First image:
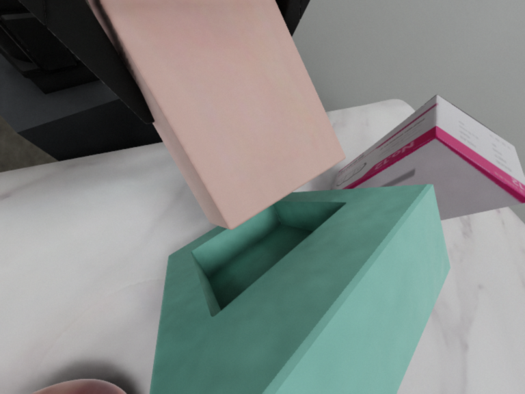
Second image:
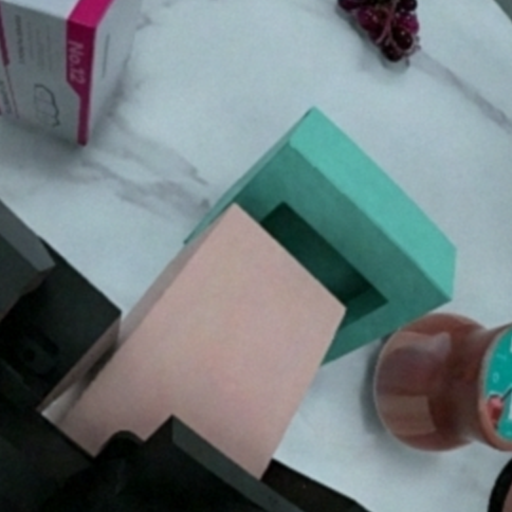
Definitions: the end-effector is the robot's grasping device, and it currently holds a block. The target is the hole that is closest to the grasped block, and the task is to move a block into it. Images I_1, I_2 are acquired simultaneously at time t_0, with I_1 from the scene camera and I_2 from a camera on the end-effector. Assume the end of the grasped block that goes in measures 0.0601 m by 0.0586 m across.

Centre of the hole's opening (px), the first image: (255, 231)
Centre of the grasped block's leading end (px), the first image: (267, 196)
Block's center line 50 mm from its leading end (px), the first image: (221, 109)
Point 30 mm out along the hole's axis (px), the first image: (227, 175)
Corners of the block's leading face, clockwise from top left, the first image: (210, 223), (281, 182), (347, 157), (229, 232)
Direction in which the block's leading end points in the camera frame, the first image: [0.47, 0.88, 0.10]
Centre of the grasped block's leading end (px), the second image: (252, 282)
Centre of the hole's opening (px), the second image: (293, 285)
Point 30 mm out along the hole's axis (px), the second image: (268, 335)
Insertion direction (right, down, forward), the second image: [0.46, -0.59, 0.67]
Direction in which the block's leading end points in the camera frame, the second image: [0.52, -0.64, 0.57]
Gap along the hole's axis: 11 mm
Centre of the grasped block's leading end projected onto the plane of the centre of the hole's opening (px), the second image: (262, 266)
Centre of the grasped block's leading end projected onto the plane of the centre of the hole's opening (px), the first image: (275, 214)
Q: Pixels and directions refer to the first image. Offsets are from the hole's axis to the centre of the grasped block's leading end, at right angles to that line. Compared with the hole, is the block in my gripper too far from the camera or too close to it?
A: It's too far from the camera.
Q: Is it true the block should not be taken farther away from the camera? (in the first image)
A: Yes
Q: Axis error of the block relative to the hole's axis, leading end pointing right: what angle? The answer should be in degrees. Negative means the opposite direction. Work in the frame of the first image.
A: 3
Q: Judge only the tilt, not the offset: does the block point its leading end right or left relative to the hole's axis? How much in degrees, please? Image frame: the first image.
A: Right, 3 deg
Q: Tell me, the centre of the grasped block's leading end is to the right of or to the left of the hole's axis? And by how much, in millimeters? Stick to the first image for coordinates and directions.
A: Right, 13 mm
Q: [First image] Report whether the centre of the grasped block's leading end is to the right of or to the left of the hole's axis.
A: Right
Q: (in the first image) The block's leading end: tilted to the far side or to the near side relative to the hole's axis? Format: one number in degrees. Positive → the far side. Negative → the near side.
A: -7
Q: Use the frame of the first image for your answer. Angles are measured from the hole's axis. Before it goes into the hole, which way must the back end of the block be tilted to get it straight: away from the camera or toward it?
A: The back end must be tilted 7° toward the camera.
